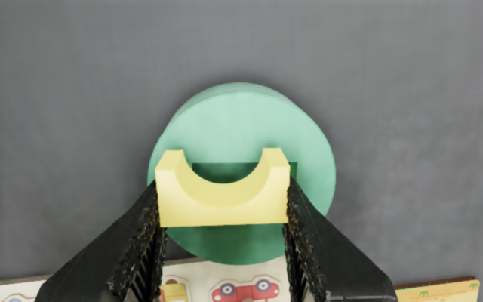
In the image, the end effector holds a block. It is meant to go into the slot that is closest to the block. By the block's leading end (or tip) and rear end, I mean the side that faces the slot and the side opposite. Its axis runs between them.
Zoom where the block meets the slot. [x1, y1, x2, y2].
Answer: [90, 10, 330, 250]
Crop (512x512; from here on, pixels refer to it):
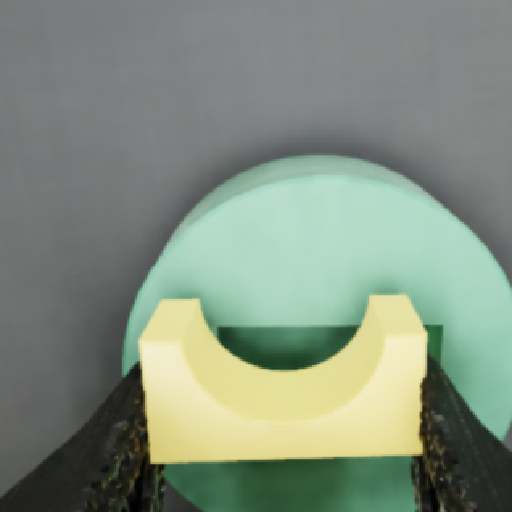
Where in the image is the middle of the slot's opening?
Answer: (327, 378)
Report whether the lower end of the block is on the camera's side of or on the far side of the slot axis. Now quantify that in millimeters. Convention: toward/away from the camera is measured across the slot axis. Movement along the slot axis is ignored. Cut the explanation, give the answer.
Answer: 12.9 mm to the camera's side
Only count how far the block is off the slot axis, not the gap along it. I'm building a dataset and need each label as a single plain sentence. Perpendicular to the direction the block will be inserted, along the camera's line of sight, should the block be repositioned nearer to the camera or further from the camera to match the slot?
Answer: It should be repositioned further from the camera.
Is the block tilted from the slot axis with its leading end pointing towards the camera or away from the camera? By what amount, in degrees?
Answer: 1° away
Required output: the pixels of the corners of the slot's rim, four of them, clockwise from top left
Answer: (211, 326), (443, 325), (435, 426), (214, 429)
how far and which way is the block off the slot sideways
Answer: 9.7 mm left
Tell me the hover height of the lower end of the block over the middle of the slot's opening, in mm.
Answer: 8.9
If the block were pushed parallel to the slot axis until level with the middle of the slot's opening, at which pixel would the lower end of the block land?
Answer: (285, 336)
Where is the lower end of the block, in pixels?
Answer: (286, 349)
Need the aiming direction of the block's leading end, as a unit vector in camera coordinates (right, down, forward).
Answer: [-0.05, -0.30, 0.95]
